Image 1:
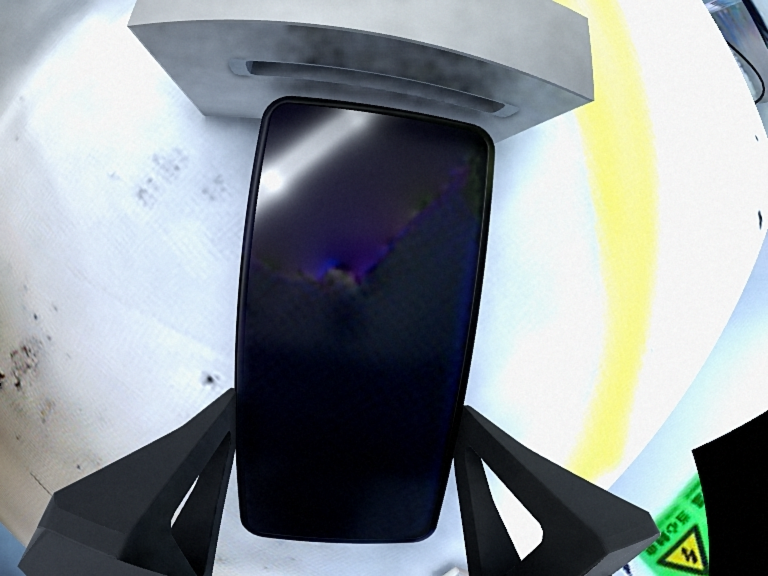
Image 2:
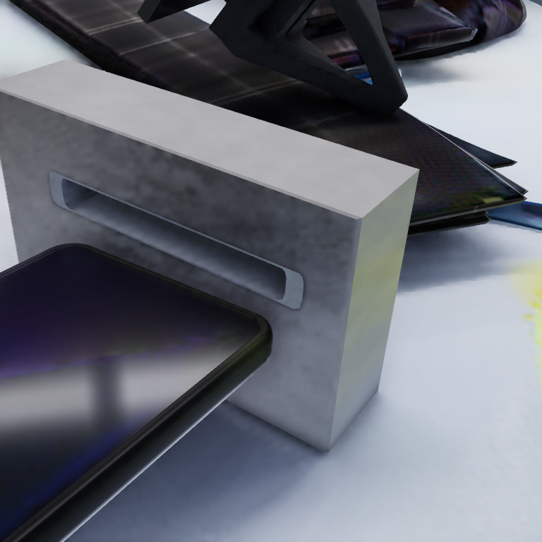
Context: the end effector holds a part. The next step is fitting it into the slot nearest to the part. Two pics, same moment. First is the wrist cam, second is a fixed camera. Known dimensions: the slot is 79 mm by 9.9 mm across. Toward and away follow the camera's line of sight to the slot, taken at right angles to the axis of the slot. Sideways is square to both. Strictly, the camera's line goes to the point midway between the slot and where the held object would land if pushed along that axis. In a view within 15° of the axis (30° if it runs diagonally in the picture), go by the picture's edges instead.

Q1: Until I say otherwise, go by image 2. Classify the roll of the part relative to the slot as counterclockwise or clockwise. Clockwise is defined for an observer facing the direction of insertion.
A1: counterclockwise
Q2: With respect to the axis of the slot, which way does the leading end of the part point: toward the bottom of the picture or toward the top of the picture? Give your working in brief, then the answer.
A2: Leading end at (170,287)
50 mm back along its center line: (23,380)
If it were straight, that would be at (27,388)
The difference has a component of 8.5 px toward the top of the picture
At about 4.38 px/mm, that's 8.5 / 4.38 = 1.9 mm
Its back end leans asin(1.9 / 50) = 2° that way, so its leading end points toward the bottom of the picture
So: down
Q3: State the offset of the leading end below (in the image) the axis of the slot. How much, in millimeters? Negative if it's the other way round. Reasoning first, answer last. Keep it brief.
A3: Leading end at (170,287), slot at (164,235)
Gap along the axis ≈ 3.5 mm
Pushed straight in, it lands at (178,281)
Its miss has a component of 46.5 px toward the bottom of the picture
Scale that way ≈ 3.62 px/mm
Offset = 46.5 / 3.62 = 12.8 mm
So: 12.8
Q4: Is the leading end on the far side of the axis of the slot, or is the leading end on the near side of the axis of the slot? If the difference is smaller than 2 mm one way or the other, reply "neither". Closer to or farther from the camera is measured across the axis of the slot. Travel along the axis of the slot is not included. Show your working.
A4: Image 2: leading end at (170,287), slot at (164,235)
Image 1: leading end at (384,109), slot at (379,81)
Let g be the gap along the axis, d the offset away from image 2's camera, and s the offset downward in image 2
s ≈ 12.9 mm
In image 2 it looks 6.5 mm out along the axis: 0.77 g + 0.63 d - 0.03 s = 6.5
In image 1 it looks 2.7 mm across the axis (right is positive): -0.79 d + 0.61 s = 2.7
Solving: g = 3.6 mm, d = 6.5 mm
So: far side
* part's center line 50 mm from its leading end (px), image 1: (365,259)
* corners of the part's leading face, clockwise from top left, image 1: (278,92), (487,125), (478,133), (281,102)
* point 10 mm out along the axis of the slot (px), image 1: (376,111)
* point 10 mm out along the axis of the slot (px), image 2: (139,250)
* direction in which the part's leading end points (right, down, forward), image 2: [0.57, -0.41, 0.72]
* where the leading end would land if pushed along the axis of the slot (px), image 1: (385,100)
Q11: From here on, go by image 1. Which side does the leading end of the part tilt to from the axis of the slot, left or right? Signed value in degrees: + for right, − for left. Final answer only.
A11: 1
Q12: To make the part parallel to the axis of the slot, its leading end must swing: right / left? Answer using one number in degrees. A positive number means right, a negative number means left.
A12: -1
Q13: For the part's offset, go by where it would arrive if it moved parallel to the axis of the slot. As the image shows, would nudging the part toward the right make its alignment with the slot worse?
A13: Yes
